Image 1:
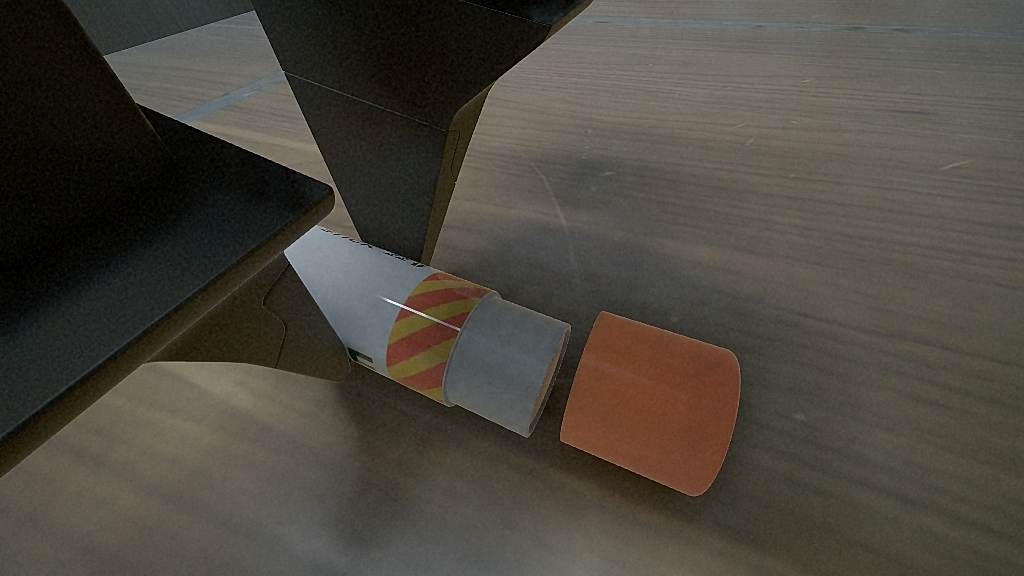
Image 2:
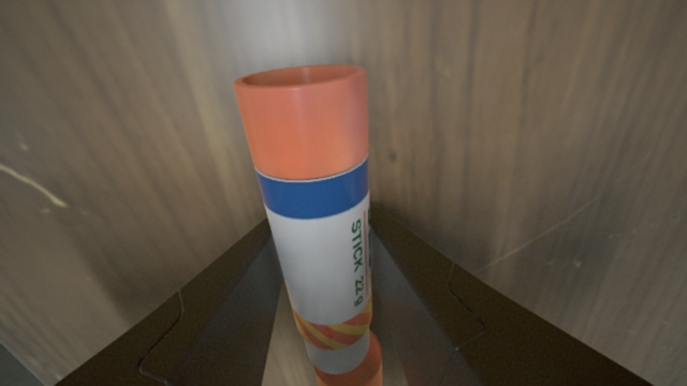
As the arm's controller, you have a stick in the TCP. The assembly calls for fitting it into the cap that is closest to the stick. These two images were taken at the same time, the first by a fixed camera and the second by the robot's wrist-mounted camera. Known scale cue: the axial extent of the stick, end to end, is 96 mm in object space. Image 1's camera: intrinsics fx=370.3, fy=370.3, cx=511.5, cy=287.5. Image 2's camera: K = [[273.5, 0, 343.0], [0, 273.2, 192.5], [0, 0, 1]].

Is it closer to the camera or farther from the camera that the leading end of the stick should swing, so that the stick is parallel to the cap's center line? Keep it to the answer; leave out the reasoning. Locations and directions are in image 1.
Closer
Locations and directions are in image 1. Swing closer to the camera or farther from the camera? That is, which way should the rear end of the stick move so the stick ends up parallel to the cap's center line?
Farther
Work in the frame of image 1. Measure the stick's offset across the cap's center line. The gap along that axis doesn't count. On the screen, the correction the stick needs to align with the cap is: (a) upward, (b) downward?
(a) upward
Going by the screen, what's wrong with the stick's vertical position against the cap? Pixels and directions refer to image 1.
It's low
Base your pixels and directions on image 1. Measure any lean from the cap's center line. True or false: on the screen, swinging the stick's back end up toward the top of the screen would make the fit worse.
True
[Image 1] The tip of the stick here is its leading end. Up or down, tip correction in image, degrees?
Up 2°
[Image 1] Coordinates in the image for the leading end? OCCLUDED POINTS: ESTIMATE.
[550, 380]
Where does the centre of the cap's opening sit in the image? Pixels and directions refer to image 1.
[583, 374]
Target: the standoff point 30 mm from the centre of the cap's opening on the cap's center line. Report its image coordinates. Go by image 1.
[458, 328]
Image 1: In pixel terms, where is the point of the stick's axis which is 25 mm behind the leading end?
[447, 336]
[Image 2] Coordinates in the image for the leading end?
[337, 340]
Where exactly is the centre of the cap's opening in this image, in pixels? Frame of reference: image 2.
[347, 352]
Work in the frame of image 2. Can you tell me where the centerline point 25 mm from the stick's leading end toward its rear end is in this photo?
[332, 298]
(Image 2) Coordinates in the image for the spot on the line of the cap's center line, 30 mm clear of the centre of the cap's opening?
[341, 298]
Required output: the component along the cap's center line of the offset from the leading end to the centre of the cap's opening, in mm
5.9
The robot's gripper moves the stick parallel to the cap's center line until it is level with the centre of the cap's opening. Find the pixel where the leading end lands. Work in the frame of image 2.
[339, 349]
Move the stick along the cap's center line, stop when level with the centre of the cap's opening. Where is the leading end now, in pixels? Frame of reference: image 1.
[577, 390]
